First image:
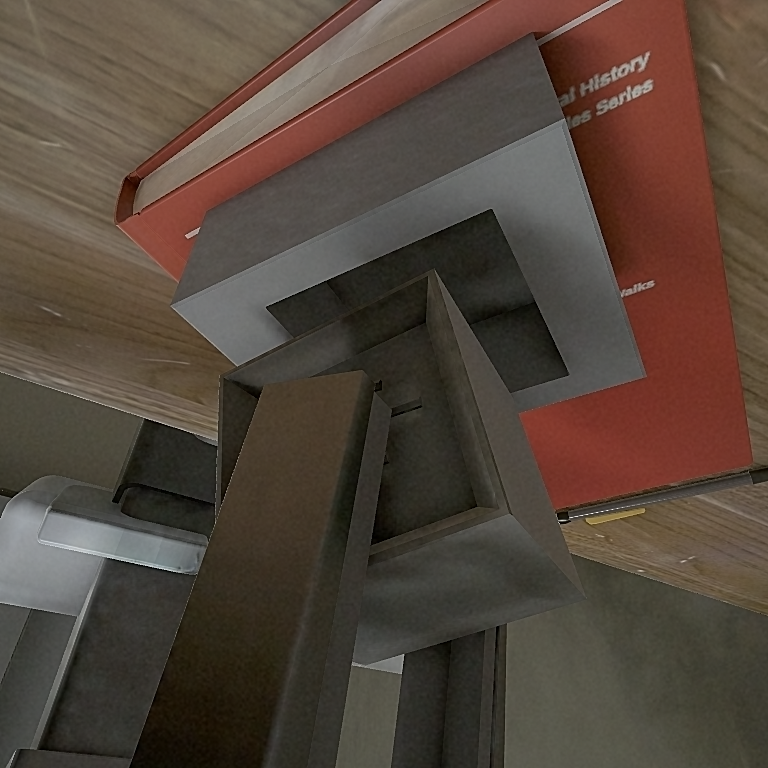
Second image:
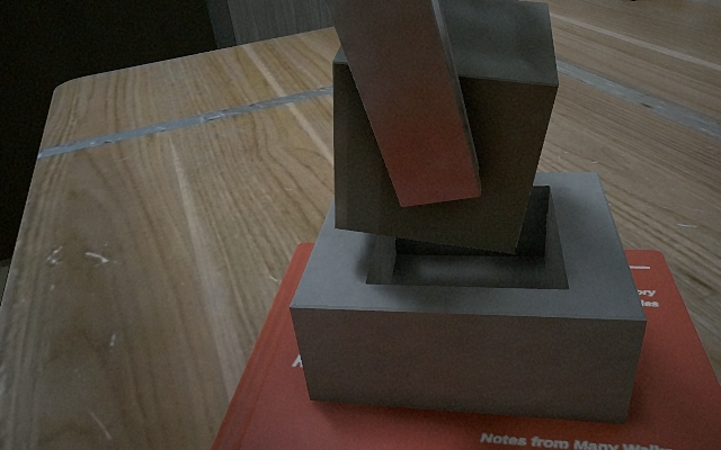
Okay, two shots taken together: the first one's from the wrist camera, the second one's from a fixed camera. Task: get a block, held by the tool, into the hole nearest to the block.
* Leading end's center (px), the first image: (378, 387)
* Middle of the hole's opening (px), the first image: (425, 343)
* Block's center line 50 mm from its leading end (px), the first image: (416, 587)
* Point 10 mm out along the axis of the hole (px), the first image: (426, 372)
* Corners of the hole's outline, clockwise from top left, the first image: (264, 307), (491, 208), (570, 375), (382, 431)
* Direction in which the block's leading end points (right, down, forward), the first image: [-0.15, -0.77, 0.62]
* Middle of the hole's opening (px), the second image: (466, 230)
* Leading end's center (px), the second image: (431, 188)
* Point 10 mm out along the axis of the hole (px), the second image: (466, 204)
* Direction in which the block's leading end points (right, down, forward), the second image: [-0.02, 0.76, 0.65]
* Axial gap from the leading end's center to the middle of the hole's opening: 13.9 mm
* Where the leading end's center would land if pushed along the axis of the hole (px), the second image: (433, 223)
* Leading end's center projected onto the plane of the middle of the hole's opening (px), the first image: (380, 346)

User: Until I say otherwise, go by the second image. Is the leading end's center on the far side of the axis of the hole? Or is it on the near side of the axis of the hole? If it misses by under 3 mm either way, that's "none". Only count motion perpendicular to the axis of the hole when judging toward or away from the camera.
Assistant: Far side

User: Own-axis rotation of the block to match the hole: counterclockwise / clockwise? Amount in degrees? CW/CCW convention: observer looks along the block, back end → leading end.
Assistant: Counterclockwise, 1.4°

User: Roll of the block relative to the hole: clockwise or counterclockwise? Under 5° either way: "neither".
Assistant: neither

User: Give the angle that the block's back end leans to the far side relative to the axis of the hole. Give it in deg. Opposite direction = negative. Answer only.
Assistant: -6.7

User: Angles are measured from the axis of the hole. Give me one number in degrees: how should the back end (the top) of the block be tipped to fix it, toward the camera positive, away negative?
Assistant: -6.7°

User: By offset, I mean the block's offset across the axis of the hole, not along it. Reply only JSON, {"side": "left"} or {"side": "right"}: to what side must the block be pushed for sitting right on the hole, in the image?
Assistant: {"side": "right"}

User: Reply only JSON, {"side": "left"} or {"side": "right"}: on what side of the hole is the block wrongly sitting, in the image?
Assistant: {"side": "left"}

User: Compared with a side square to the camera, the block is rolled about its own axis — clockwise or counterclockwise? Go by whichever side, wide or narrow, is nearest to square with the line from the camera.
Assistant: Clockwise

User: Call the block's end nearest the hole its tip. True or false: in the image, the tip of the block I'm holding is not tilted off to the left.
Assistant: False

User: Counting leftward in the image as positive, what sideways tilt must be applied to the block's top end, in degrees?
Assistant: 7.8°
